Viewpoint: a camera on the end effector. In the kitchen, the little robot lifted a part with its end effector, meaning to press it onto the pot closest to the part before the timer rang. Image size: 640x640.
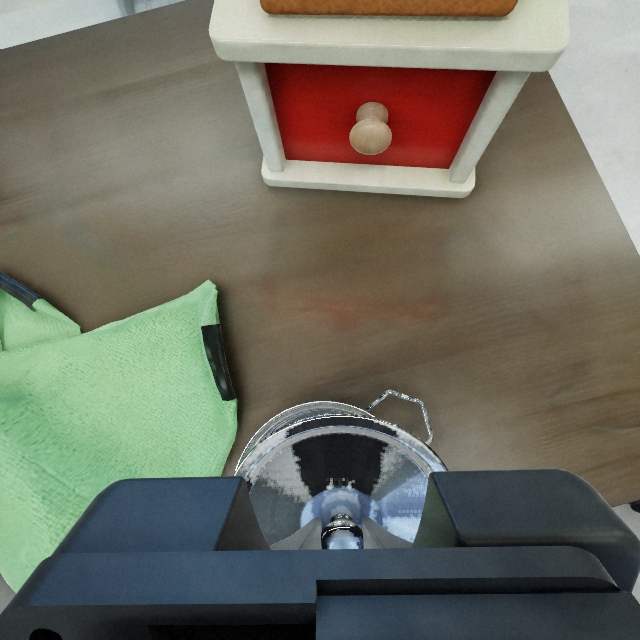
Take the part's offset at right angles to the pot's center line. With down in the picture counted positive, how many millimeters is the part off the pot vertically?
-2 mm
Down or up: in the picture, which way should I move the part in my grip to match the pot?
down
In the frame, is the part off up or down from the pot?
up
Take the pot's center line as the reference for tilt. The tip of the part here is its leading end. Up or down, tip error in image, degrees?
Up 24°
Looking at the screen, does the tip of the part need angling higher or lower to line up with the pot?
Lower
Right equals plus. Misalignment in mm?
8 mm
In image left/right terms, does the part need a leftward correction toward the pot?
Yes
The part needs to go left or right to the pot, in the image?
Left
